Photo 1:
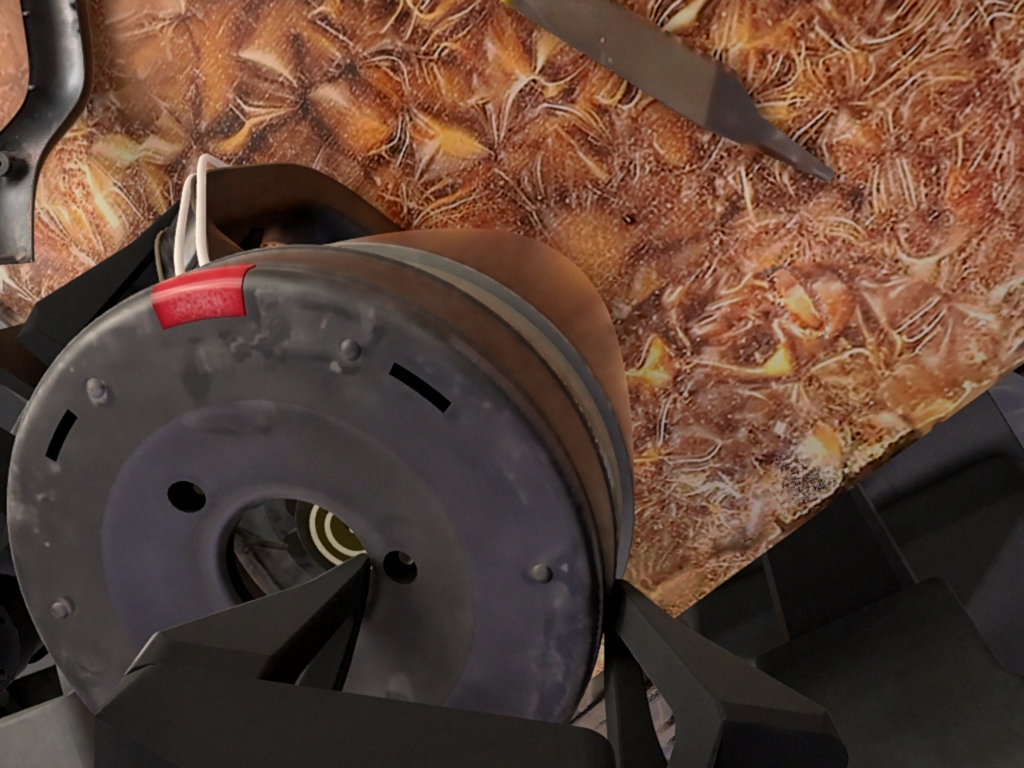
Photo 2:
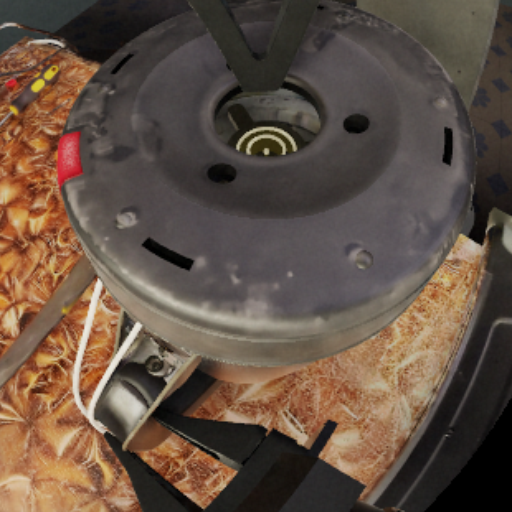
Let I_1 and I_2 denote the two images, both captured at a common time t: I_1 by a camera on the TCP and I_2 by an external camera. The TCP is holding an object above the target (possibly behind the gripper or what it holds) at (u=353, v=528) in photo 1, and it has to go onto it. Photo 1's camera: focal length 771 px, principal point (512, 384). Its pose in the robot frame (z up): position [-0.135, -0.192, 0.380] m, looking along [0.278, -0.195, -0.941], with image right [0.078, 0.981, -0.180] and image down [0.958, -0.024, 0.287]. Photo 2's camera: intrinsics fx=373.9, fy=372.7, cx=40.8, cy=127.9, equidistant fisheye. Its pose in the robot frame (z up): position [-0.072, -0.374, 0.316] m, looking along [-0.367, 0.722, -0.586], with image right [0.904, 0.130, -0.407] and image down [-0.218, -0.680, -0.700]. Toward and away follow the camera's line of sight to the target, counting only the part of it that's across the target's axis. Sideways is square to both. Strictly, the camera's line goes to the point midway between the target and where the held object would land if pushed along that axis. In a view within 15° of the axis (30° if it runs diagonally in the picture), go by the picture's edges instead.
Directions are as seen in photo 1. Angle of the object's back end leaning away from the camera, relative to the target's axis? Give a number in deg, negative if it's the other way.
-0.4
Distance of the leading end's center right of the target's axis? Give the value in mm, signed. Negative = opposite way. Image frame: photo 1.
-4
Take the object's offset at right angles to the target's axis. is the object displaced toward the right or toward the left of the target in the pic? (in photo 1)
toward the left
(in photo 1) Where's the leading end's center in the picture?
(332, 530)
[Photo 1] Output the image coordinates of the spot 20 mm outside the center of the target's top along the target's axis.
(323, 565)
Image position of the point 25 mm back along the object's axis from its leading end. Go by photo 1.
(291, 578)
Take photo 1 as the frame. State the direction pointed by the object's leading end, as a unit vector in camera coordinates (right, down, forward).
[0.17, -0.28, 0.94]
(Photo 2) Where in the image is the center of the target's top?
(266, 151)
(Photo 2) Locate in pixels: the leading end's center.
(267, 155)
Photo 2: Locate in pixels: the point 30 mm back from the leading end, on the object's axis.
(266, 93)
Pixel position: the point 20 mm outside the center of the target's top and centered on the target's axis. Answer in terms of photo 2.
(266, 113)
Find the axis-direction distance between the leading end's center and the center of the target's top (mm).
3 mm
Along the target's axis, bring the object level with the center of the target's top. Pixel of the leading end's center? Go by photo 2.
(267, 160)
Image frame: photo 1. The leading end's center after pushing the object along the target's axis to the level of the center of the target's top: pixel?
(336, 525)
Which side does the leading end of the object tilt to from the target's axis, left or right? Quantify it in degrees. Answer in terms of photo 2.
right, 0.3°
